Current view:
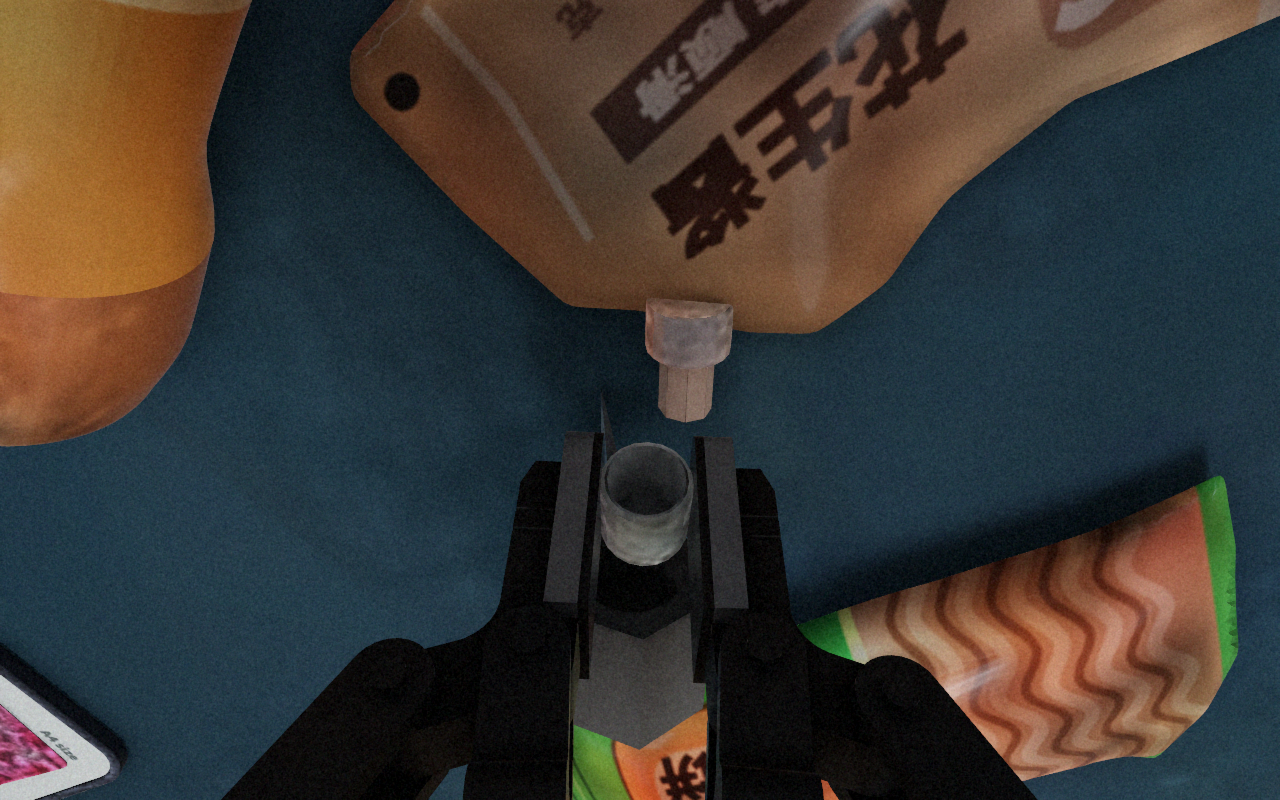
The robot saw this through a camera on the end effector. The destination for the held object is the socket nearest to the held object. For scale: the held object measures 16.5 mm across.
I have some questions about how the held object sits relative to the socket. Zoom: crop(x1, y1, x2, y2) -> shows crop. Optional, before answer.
crop(490, 410, 750, 670)
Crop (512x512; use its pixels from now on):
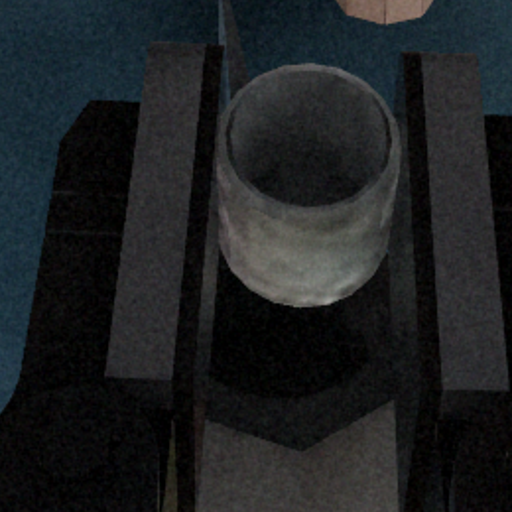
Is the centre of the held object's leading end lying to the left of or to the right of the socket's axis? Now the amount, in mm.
2.0 mm right
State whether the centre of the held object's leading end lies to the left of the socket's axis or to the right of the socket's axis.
Right
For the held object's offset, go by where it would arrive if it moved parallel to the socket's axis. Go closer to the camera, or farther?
Closer.
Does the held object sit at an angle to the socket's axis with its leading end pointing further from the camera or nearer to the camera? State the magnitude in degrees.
22° further
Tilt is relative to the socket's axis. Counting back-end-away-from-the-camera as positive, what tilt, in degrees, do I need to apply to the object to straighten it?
22 degrees
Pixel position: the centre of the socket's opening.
(280, 324)
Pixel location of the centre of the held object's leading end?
(303, 233)
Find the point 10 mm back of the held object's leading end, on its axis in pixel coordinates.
(305, 185)
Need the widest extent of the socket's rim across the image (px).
195
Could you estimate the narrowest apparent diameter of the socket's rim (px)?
140
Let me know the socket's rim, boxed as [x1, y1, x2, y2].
[182, 257, 377, 398]
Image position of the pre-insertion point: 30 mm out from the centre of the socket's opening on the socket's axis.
(286, 75)
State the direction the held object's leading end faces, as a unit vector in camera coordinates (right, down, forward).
[-0.02, 0.56, 0.83]
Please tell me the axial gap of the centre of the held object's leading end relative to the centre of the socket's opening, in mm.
7.6
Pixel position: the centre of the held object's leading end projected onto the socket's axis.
(281, 266)
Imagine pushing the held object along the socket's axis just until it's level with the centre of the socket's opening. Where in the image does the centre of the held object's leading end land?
(301, 291)
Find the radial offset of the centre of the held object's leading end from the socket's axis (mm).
5.1
